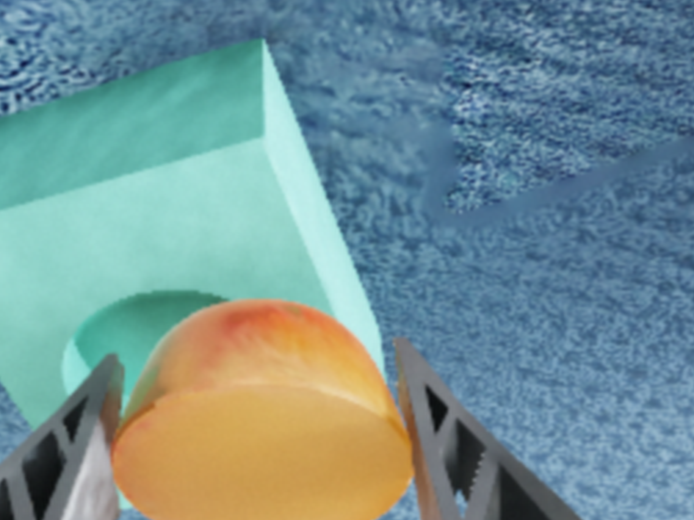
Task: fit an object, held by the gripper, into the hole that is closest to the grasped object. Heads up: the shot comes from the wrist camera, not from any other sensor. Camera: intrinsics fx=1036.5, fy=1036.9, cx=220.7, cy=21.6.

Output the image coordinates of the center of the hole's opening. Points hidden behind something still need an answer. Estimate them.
[179, 377]
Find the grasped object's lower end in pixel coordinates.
[260, 363]
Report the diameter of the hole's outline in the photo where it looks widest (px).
234 px
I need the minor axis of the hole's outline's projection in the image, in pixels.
164 px
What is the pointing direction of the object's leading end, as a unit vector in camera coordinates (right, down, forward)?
[0.02, -0.60, 0.80]
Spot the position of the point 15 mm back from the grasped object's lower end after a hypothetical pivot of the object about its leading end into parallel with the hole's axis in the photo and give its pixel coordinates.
[261, 452]
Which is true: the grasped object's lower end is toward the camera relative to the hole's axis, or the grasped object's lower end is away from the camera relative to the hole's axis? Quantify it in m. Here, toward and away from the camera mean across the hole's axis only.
toward, 0.019 m
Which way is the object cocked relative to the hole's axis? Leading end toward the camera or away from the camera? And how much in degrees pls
toward, 7°
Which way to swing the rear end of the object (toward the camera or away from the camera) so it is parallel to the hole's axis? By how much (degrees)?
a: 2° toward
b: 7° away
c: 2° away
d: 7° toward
d
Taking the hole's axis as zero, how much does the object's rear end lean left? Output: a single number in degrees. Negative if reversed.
0
